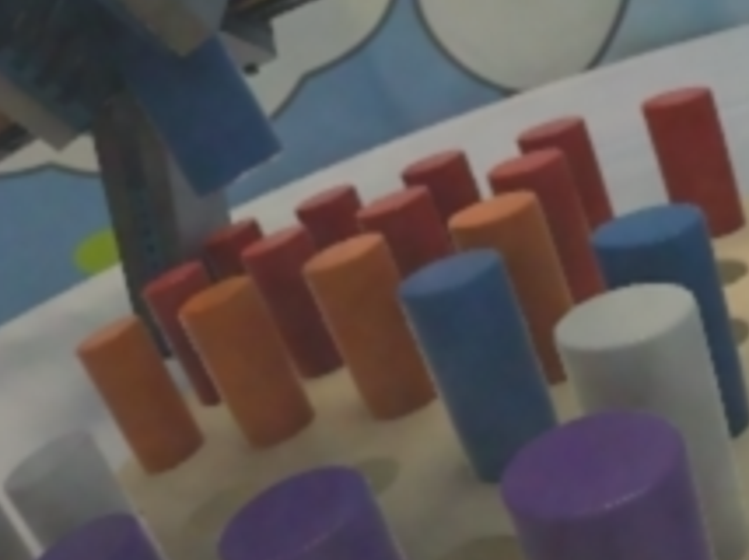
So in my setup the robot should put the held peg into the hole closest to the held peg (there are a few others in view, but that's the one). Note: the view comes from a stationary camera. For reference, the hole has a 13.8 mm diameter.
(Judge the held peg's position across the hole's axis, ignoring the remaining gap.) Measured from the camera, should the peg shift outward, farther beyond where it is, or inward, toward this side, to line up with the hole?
Inward

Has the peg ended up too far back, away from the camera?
Yes

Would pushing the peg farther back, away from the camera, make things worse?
Yes

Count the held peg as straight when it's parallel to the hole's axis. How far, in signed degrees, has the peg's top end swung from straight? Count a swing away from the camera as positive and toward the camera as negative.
+8.4°

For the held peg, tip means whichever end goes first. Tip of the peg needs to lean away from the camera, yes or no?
Yes

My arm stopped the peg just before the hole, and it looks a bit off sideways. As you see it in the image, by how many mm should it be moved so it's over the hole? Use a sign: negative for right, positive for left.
+4.3 mm

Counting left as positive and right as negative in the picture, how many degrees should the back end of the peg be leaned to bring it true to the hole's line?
-5.6°
